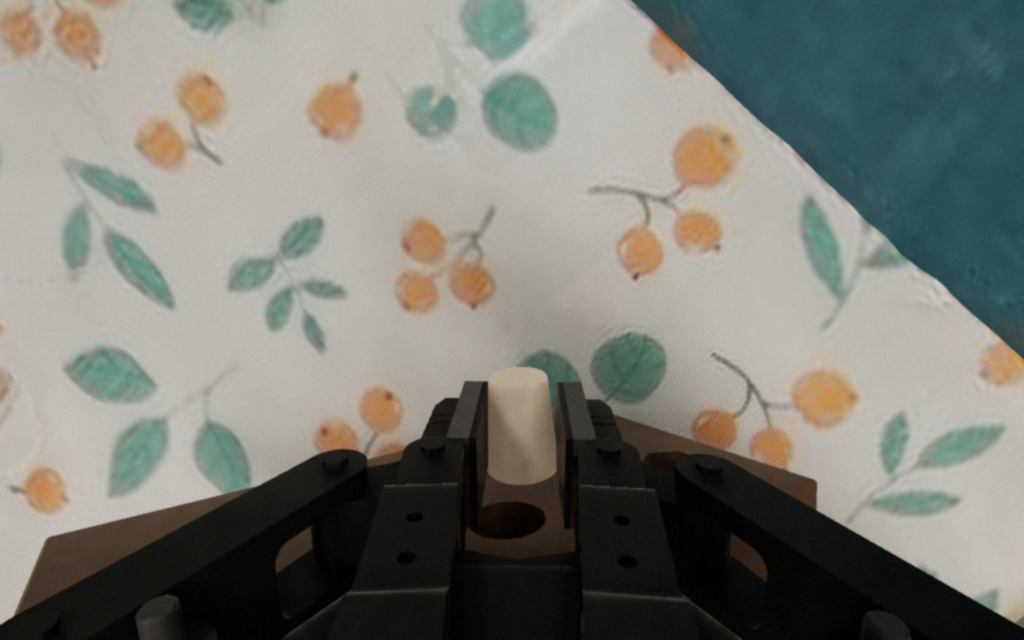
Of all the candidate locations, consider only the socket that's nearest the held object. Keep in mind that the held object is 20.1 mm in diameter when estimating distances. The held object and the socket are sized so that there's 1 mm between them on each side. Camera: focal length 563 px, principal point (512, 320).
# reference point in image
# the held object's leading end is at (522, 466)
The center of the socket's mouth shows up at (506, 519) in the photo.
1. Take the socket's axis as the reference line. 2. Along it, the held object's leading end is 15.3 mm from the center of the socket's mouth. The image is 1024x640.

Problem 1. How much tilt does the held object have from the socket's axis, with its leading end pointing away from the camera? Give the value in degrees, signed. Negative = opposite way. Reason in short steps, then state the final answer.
Leading end at (522, 466)
20 mm back along its center line: (518, 399)
If it were straight, that would be at (518, 396)
The difference has a component of 2.6 px toward the camera
At about 0.97 px/mm, that's 2.6 / 0.97 = 2.7 mm
Its back end leans asin(2.7 / 20) = 8° that way, so its leading end points away from the camera
=> +8
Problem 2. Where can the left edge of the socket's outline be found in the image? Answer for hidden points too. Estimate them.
(467, 521)
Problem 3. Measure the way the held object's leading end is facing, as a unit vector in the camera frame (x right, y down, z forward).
[0.05, 0.97, 0.26]
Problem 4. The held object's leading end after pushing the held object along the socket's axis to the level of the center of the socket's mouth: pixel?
(525, 518)
